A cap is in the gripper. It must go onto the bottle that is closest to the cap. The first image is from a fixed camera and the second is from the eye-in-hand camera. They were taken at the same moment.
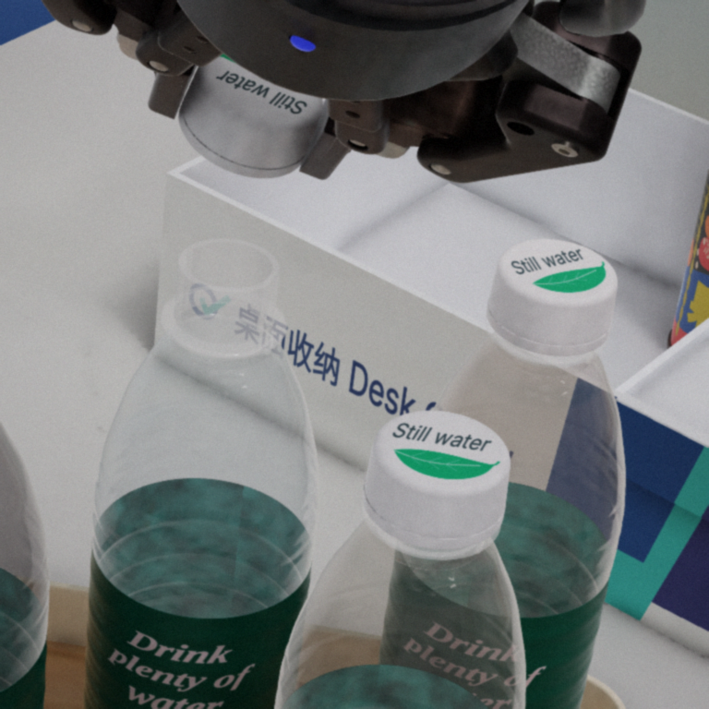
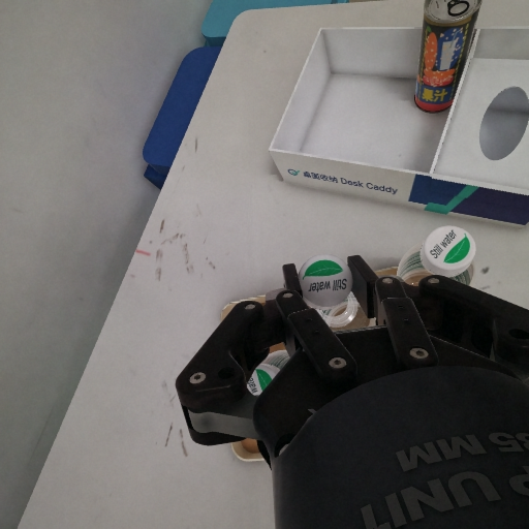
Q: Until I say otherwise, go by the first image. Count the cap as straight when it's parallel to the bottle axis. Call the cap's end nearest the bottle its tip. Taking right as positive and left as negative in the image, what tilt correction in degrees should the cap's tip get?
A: 13.5°
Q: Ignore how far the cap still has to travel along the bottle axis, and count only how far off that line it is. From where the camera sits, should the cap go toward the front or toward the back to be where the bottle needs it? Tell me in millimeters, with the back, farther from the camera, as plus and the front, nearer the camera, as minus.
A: -4 mm
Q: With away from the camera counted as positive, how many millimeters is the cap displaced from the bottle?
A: 4 mm
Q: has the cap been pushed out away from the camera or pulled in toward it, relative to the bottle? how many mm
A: pushed out away from the camera, 4 mm
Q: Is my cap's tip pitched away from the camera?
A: Yes.
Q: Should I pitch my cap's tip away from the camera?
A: No.
